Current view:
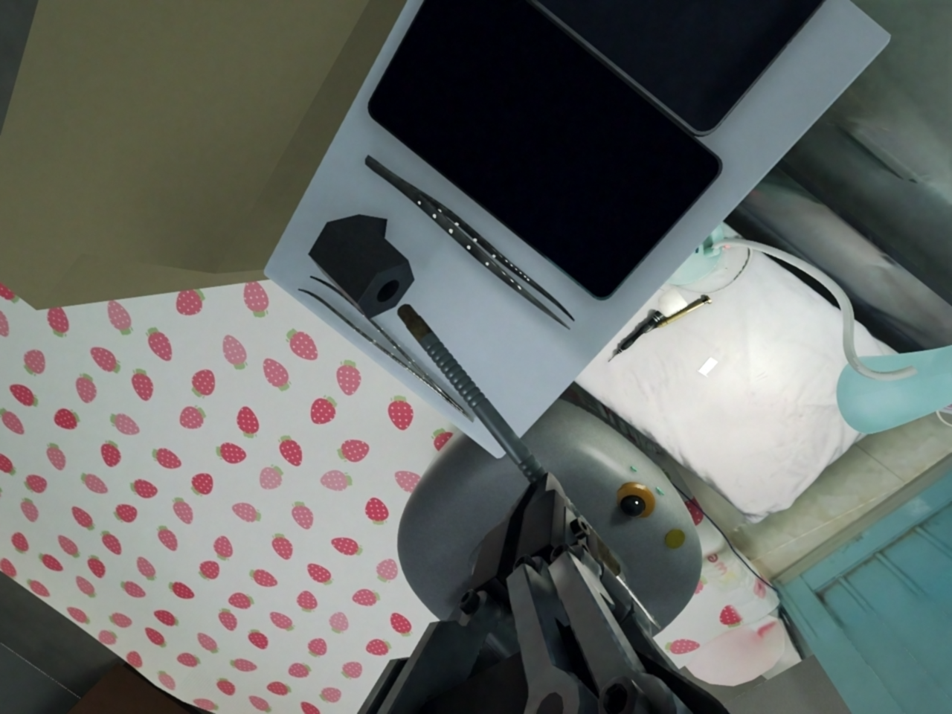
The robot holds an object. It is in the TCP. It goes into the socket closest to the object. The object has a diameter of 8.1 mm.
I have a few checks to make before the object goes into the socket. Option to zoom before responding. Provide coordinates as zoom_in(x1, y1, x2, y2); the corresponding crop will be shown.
zoom_in(330, 240, 440, 350)
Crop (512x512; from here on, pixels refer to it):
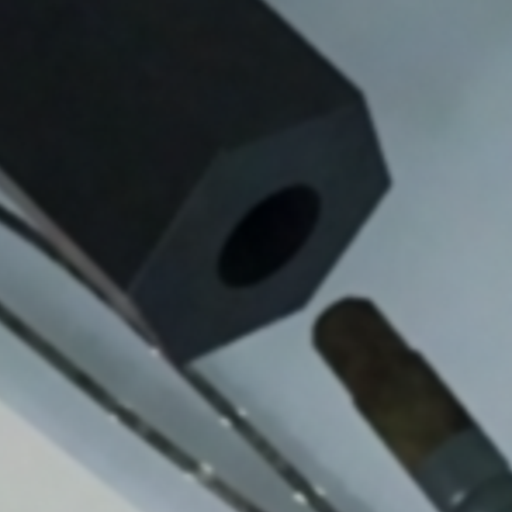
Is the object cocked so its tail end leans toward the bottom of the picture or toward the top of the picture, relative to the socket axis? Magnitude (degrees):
7° down
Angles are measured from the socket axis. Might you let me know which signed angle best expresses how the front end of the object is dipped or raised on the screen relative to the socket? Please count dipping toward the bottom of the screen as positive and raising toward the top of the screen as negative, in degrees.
-7°
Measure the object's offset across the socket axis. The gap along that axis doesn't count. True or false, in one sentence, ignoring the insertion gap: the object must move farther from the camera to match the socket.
True, it must move farther from the camera.
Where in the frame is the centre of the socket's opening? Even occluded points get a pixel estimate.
[269, 237]
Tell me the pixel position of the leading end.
[334, 314]
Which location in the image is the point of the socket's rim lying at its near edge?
[246, 213]
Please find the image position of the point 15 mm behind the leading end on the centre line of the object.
[429, 431]
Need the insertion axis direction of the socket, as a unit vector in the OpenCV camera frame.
[-0.71, -0.68, 0.22]
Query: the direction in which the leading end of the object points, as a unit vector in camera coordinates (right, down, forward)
[-0.63, -0.76, 0.16]
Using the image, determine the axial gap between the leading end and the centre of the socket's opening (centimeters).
1.39
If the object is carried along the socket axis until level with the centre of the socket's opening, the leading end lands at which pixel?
[240, 222]
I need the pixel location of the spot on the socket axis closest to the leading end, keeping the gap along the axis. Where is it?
[361, 326]
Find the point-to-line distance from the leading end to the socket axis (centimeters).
0.63
